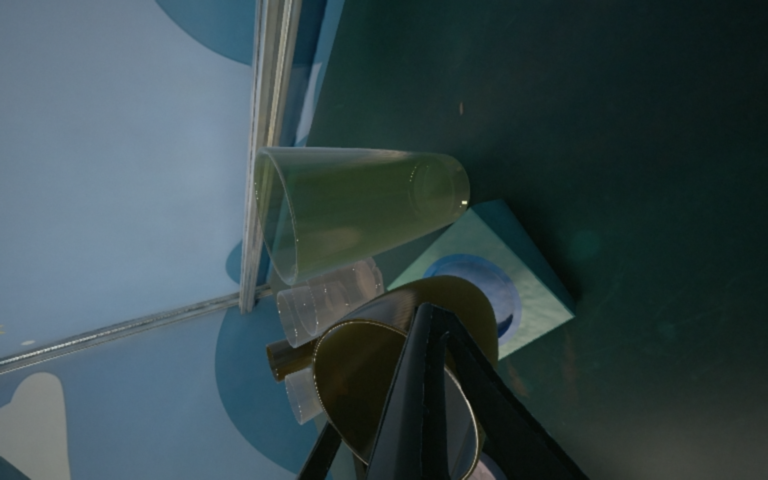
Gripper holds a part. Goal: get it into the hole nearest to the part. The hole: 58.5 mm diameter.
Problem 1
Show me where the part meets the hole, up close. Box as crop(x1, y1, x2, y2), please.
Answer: crop(340, 170, 640, 470)
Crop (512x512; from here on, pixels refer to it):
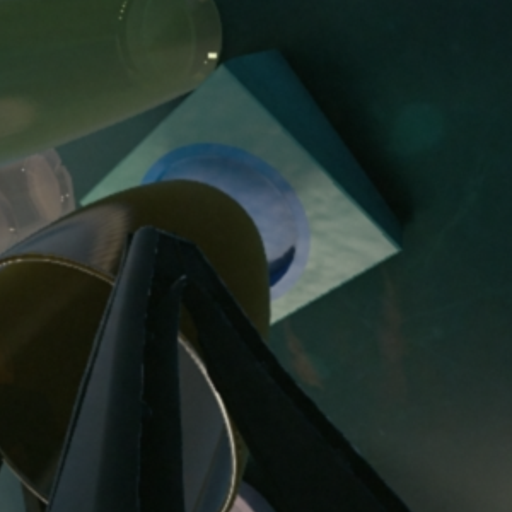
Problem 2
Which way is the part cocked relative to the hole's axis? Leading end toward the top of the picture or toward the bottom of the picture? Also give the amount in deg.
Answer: up, 1°
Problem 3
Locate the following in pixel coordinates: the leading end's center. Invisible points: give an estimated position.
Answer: (193, 244)
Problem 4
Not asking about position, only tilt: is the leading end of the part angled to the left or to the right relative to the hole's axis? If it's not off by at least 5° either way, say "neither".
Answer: neither
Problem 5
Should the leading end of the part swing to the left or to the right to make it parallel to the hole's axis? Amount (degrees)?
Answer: 0°
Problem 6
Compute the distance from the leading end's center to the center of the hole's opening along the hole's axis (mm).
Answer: 27.0 mm
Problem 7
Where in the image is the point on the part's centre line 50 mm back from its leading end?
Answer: (131, 327)
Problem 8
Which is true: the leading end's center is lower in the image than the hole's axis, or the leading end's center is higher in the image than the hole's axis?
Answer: higher
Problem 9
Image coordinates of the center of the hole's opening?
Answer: (215, 227)
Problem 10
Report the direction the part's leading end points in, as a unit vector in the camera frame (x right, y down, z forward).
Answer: [0.51, -0.26, 0.82]
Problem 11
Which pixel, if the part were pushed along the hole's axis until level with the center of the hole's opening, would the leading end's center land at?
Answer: (216, 214)
